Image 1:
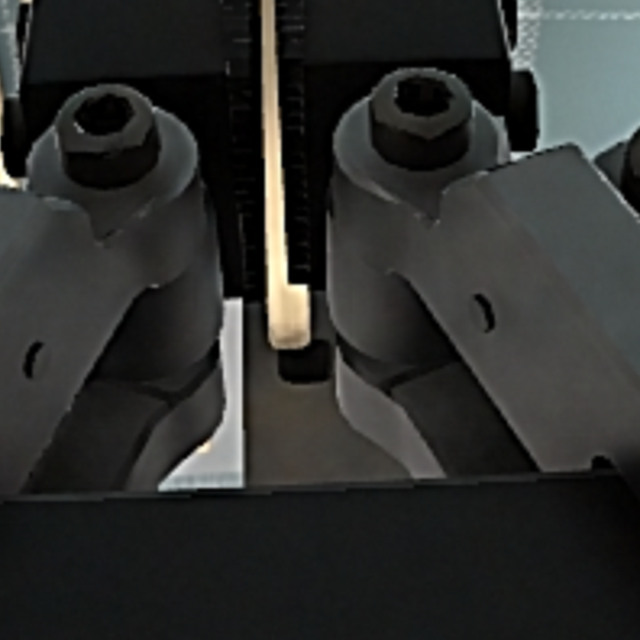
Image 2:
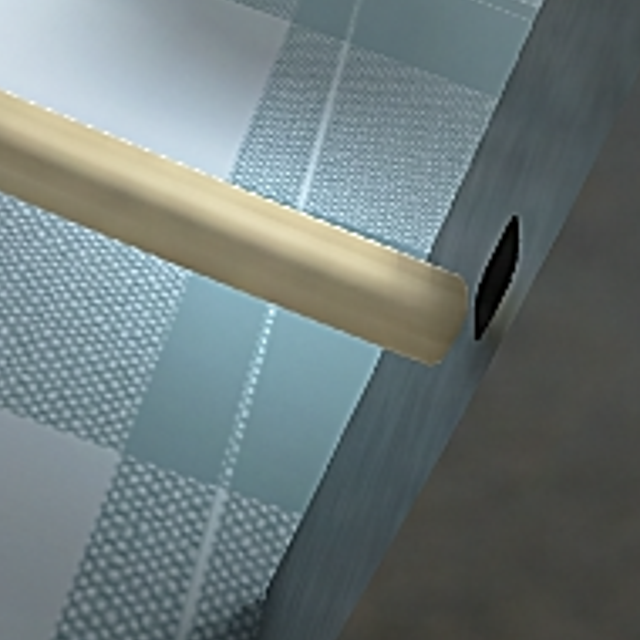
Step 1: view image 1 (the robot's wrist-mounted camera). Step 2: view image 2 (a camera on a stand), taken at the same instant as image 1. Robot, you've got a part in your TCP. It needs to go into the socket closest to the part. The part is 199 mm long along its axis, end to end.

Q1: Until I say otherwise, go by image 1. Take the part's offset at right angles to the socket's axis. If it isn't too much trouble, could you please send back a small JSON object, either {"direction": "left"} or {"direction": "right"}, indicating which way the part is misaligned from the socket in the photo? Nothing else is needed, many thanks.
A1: {"direction": "left"}
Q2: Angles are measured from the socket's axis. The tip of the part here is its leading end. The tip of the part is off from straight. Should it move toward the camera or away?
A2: toward
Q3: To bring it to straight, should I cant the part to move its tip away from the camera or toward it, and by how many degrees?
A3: Tip toward the camera, 3°
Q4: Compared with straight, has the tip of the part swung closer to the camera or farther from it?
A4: farther
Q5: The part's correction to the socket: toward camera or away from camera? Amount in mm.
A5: Toward camera, 3.3 mm.
